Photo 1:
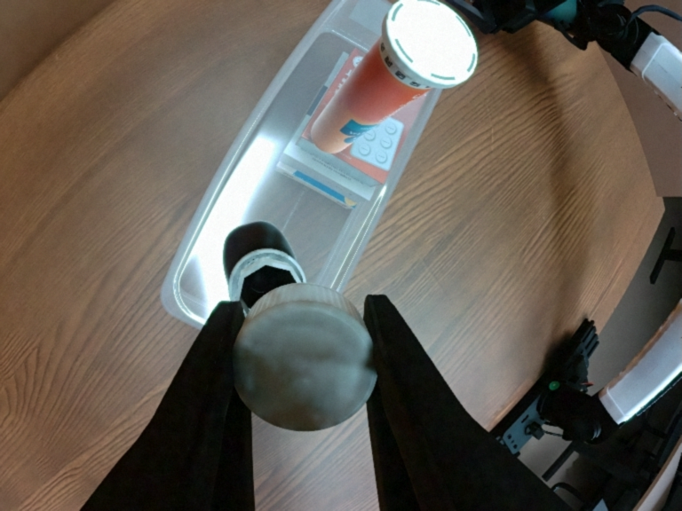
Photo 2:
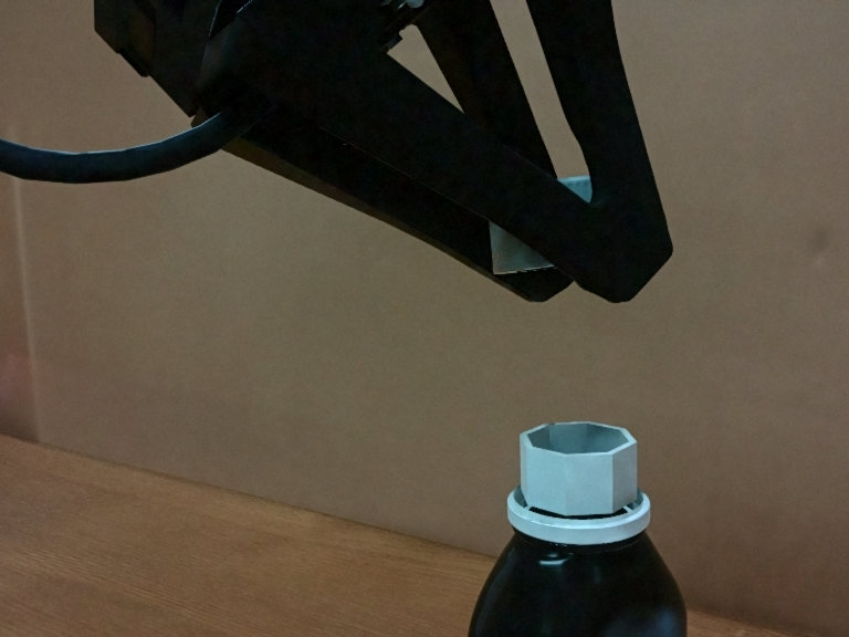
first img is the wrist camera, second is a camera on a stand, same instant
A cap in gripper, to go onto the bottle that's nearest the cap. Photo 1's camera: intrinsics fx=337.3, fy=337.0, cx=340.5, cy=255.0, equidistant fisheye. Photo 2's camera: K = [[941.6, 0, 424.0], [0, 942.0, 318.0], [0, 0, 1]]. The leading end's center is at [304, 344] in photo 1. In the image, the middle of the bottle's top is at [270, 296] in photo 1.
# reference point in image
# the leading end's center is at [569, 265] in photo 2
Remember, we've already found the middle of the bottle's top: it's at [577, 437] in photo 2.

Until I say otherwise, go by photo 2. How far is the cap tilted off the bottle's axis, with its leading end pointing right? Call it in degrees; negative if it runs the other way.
6
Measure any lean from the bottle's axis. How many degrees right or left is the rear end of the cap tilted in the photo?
6° left.
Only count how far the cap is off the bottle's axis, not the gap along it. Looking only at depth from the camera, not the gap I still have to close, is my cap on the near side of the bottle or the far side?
It's on the near side.
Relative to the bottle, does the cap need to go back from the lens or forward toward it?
Back from the lens, 6.0 mm.
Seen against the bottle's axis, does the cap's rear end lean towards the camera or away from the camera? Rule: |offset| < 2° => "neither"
away
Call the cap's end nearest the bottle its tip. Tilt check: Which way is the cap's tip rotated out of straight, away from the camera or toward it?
The tip is rotated 8° toward the camera.
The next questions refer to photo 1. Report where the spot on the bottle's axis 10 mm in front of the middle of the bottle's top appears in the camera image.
[273, 303]
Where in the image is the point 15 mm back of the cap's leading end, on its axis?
[304, 373]
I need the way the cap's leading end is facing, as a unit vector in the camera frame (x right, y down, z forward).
[-0.10, -0.12, 0.99]
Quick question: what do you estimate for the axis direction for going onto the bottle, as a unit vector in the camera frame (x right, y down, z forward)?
[-0.28, -0.09, 0.96]
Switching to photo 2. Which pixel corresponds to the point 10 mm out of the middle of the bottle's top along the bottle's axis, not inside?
[576, 391]
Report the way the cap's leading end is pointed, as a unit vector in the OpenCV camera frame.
[0.12, 0.99, 0.02]
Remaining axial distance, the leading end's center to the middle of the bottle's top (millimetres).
37.1 mm
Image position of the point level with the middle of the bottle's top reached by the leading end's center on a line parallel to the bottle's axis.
[571, 447]
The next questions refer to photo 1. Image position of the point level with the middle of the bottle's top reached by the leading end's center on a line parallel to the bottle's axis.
[285, 306]
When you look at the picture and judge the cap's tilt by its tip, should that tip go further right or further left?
The tip should go further left.
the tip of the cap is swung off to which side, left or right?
right
